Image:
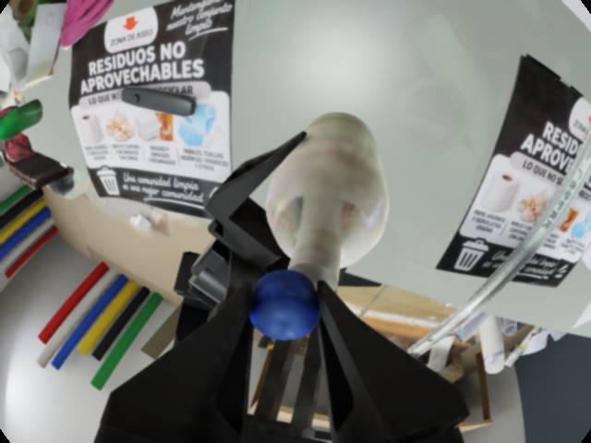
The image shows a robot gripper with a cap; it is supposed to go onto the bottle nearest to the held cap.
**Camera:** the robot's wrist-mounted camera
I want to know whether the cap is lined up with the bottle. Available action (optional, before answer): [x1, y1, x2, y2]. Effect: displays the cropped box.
[240, 220, 390, 370]
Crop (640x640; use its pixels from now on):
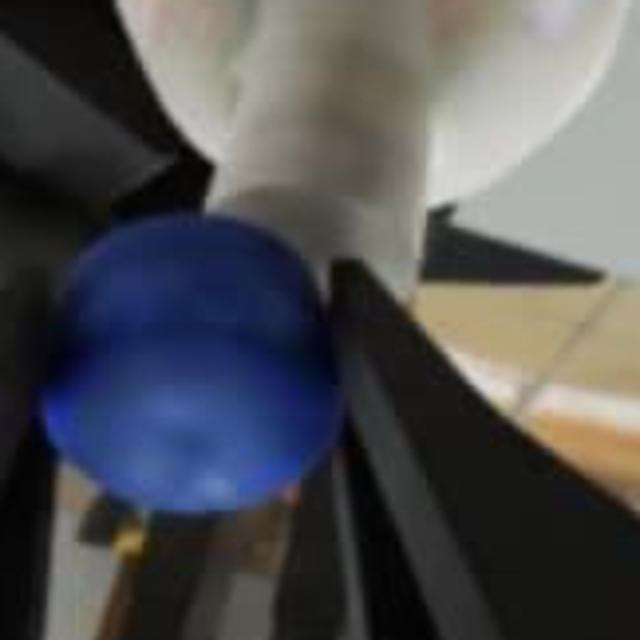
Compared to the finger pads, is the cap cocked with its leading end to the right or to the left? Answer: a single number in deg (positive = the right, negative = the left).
-0.3
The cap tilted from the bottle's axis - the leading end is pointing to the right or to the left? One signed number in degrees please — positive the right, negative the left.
-11.4
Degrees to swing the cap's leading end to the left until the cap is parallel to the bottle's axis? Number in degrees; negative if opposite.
-11.4
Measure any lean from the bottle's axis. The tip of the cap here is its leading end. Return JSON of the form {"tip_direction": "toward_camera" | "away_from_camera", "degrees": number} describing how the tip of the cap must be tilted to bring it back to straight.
{"tip_direction": "toward_camera", "degrees": 19.7}
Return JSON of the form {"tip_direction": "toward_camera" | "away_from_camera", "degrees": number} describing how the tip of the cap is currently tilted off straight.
{"tip_direction": "away_from_camera", "degrees": 19.7}
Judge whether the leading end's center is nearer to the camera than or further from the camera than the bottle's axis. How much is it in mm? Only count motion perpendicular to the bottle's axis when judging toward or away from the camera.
4 mm further
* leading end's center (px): x=191, y=327
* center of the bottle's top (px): x=305, y=263
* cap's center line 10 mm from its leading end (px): x=192, y=387
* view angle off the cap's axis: 36.7 degrees
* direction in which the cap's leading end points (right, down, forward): [-0.04, -0.33, 0.94]
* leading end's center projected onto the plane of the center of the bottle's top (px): x=211, y=263
